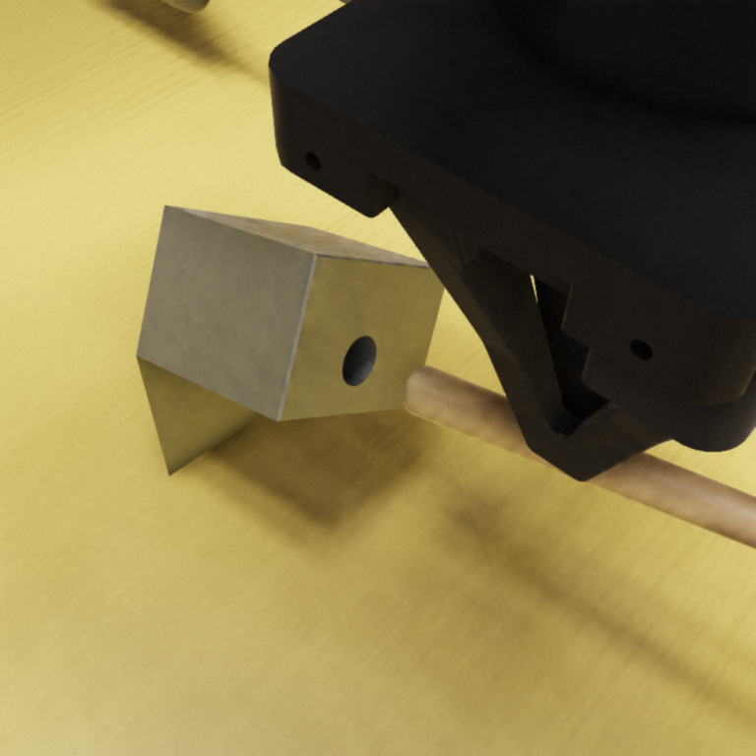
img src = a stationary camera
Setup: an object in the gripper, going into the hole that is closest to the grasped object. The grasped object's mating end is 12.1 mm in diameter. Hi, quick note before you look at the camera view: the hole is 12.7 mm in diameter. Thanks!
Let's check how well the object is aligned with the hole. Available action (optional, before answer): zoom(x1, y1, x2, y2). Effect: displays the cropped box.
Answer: zoom(300, 260, 550, 510)
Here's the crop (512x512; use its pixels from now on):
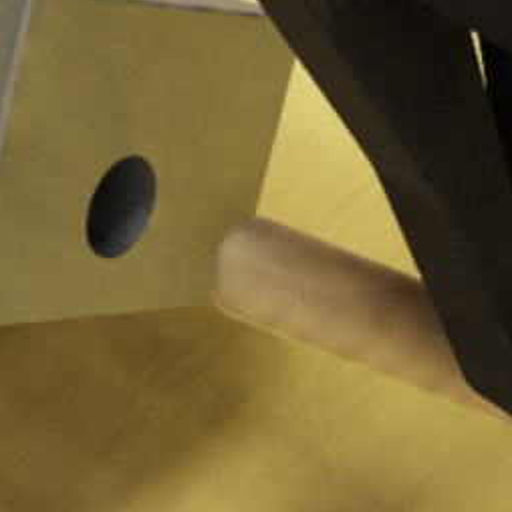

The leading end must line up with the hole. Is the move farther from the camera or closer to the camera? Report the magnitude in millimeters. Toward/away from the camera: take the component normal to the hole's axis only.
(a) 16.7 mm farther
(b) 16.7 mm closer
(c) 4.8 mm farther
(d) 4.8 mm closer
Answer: d

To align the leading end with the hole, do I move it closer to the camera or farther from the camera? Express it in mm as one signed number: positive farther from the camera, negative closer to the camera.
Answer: -4.8

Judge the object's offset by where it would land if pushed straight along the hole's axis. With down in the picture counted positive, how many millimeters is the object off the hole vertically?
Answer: 0.9 mm

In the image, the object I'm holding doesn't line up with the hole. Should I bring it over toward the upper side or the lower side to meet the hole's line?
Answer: upper

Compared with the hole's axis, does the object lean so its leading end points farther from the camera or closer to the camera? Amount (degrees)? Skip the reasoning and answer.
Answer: 1° farther

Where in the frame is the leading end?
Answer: (233, 260)

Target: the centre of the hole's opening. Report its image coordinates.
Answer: (121, 207)

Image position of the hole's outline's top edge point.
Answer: (142, 156)

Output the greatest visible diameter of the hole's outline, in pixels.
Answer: 109

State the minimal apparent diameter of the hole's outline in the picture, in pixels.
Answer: 62

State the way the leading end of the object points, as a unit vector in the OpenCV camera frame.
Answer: [-0.77, -0.32, 0.56]

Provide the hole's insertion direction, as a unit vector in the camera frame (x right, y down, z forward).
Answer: [-0.78, -0.31, 0.55]

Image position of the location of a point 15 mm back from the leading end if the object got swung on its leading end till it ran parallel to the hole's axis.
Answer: (341, 303)

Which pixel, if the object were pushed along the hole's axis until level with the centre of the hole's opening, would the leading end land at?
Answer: (140, 223)

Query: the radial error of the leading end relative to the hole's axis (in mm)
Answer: 4.9

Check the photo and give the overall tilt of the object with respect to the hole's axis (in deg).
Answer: 1
